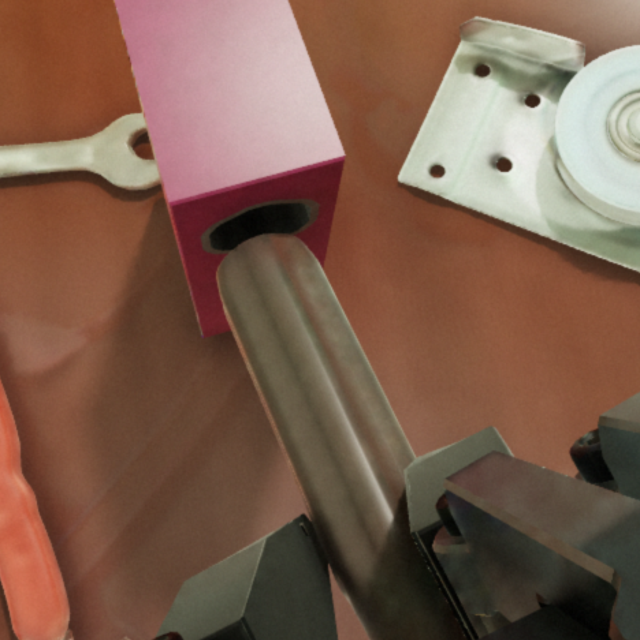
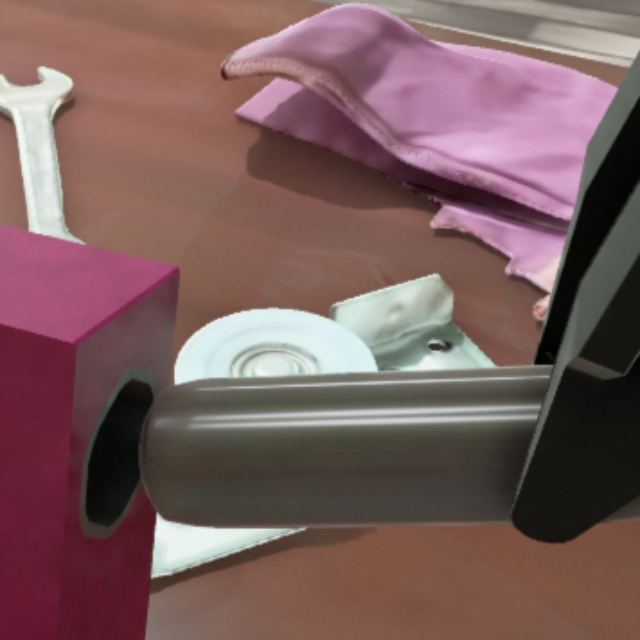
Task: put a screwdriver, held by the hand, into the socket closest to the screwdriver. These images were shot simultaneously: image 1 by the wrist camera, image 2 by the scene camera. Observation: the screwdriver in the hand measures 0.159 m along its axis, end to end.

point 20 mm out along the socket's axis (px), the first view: (289, 320)
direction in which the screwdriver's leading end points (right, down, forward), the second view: [-0.93, 0.08, 0.35]
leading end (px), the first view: (255, 254)
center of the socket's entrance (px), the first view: (260, 227)
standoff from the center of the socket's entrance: 0.61 cm
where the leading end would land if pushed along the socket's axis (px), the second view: (114, 443)
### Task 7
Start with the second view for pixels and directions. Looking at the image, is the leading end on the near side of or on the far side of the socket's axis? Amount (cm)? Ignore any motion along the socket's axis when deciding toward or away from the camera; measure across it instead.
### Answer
0.37 cm to the near side
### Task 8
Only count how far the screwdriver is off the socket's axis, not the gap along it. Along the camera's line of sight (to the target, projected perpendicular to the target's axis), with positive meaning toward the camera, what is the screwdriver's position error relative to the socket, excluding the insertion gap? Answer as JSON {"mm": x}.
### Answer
{"mm": 3.7}
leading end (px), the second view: (153, 455)
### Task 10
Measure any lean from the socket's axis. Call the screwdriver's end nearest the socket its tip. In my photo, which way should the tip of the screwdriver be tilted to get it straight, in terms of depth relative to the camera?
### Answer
Toward the camera
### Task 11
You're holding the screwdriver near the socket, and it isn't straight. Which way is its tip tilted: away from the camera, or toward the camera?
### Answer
away
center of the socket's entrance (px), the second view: (121, 453)
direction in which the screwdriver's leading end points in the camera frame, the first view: [-0.34, -0.69, 0.64]
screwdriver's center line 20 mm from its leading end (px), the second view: (293, 452)
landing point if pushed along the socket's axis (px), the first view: (247, 226)
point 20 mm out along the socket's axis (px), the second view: (252, 492)
